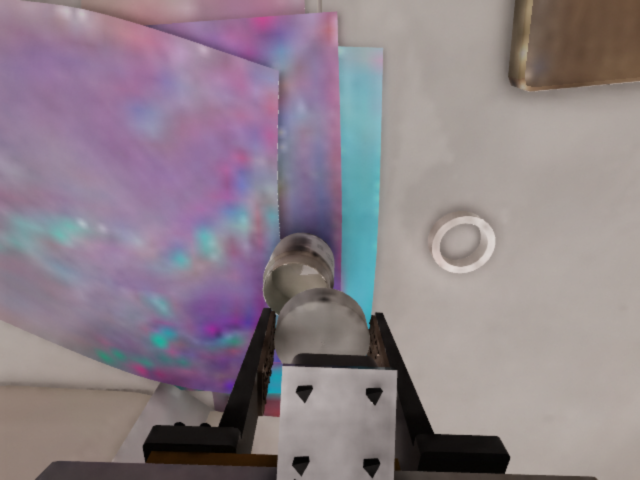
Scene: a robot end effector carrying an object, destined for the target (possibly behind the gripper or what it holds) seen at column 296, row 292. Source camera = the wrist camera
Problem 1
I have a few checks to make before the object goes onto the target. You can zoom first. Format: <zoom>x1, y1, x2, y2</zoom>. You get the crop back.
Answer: <zoom>210, 160, 460, 410</zoom>
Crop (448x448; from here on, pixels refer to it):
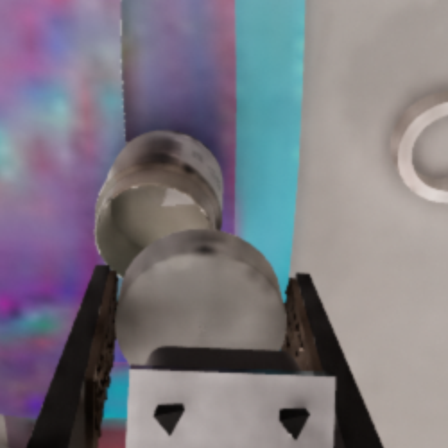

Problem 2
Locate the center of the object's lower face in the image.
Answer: [200, 298]

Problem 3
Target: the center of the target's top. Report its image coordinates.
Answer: [154, 237]

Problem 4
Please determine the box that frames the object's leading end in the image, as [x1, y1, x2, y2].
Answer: [120, 227, 279, 364]

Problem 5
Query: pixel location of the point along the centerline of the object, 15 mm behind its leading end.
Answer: [201, 328]

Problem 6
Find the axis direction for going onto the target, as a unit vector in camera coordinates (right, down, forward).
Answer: [0.05, -0.36, 0.93]

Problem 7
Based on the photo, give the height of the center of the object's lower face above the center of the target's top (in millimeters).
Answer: 40.6 mm

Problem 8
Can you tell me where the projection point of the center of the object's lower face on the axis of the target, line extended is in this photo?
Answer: [138, 303]

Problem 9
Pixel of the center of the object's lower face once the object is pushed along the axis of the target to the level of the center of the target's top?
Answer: [205, 233]

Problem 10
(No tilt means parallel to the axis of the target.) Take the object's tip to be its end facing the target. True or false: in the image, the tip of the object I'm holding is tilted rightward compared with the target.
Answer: False

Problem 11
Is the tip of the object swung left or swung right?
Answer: It's swung left.

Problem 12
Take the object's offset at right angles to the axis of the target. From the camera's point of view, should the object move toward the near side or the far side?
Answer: Toward the far side.

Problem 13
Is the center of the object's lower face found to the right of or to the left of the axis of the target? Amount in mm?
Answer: right, 18.7 mm
